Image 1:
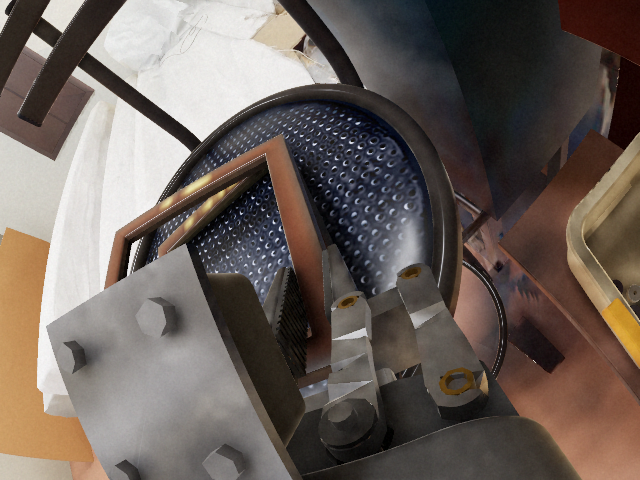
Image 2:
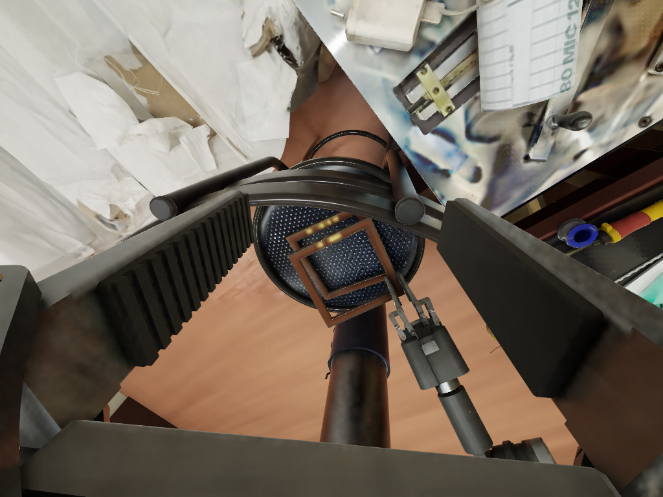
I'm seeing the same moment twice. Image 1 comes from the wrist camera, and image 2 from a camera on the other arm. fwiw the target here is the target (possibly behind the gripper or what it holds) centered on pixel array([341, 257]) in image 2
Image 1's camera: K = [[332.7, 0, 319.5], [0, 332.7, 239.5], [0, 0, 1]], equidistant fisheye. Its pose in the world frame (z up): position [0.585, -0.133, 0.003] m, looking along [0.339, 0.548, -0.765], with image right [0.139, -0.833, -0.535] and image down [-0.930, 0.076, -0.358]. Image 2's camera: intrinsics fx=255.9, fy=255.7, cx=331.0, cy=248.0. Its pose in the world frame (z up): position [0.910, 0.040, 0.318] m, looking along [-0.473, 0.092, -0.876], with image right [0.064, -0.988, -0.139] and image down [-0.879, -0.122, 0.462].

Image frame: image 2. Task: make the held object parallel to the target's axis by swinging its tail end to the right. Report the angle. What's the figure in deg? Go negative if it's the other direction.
-8
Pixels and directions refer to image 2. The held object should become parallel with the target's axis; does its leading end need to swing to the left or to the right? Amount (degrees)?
8 degrees right
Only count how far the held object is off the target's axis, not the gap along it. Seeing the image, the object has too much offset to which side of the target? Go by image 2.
The right
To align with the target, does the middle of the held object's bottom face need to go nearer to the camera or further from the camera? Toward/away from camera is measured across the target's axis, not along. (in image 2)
nearer
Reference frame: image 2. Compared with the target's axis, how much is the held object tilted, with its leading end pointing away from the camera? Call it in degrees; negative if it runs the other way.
+13
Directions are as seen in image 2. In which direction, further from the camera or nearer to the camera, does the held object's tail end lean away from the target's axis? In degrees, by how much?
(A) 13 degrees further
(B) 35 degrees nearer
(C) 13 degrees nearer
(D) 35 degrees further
C
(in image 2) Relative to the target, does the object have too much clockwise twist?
Yes.
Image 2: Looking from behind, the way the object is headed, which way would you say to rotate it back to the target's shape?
Counterclockwise.
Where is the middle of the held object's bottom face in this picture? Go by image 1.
x=197, y=281
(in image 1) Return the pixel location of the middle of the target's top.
x=222, y=275
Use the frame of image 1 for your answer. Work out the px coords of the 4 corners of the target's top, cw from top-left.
x=157, y=247, x=278, y=135, x=363, y=328, x=176, y=421
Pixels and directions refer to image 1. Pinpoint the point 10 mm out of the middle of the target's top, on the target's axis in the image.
x=213, y=271
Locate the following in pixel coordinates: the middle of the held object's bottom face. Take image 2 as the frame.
x=347, y=273
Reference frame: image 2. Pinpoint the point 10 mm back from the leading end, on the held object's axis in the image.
x=347, y=274
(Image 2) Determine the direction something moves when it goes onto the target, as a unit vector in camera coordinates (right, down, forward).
[0.14, -0.46, 0.88]
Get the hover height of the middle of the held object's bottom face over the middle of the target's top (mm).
34.7
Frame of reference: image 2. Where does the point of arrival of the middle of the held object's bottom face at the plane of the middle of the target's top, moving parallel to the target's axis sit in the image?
x=348, y=264
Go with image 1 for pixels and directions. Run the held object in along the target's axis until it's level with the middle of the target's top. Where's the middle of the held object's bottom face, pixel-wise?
x=234, y=294
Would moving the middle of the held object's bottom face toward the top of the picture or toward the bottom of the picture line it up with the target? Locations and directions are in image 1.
up
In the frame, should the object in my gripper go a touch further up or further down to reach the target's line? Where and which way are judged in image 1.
up
